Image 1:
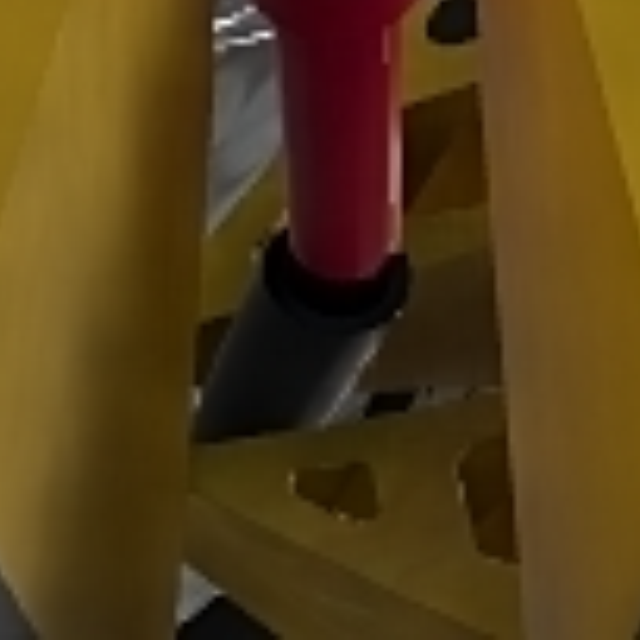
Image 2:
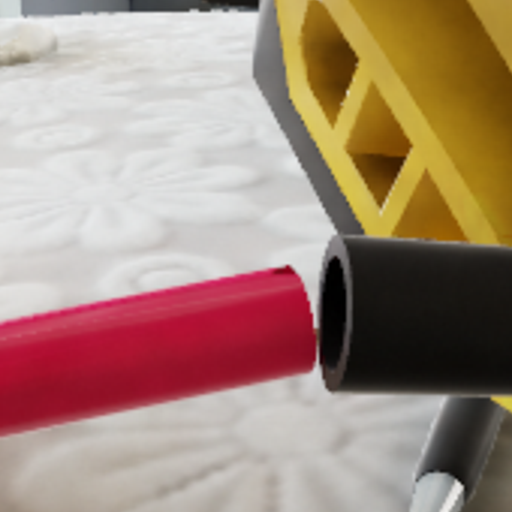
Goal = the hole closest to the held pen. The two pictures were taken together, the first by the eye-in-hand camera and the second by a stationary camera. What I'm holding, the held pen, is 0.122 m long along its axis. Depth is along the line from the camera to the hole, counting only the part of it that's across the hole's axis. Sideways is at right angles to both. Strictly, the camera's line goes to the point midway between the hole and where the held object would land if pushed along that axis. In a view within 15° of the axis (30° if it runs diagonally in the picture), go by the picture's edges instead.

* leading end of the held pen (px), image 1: [344, 236]
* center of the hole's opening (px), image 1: [337, 272]
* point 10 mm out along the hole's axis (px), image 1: [369, 211]
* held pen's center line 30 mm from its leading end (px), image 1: [335, 14]
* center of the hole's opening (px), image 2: [332, 313]
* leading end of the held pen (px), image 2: [298, 319]
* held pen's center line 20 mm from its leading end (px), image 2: [8, 378]
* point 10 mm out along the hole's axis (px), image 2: [183, 308]
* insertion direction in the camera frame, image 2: [0.99, 0.02, 0.13]
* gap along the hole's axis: 1.9 mm
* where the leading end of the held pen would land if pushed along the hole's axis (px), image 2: [325, 320]
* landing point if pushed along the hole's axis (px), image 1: [338, 247]

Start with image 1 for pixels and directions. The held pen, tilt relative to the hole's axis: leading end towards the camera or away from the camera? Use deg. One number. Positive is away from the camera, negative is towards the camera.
+5

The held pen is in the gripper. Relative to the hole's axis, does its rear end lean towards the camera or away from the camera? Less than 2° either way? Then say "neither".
towards

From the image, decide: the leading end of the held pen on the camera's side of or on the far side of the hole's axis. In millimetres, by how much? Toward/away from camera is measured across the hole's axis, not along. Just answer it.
far side, 2.0 mm

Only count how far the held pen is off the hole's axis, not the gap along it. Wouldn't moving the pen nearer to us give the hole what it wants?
Yes

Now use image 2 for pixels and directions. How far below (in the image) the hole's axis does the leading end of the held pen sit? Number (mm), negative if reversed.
+0.5

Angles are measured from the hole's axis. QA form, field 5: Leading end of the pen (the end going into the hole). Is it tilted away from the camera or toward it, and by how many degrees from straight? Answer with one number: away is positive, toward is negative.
4°

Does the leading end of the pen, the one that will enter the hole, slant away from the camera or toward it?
away

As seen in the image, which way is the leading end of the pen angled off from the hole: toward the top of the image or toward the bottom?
top

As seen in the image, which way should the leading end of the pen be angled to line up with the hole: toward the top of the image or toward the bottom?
bottom
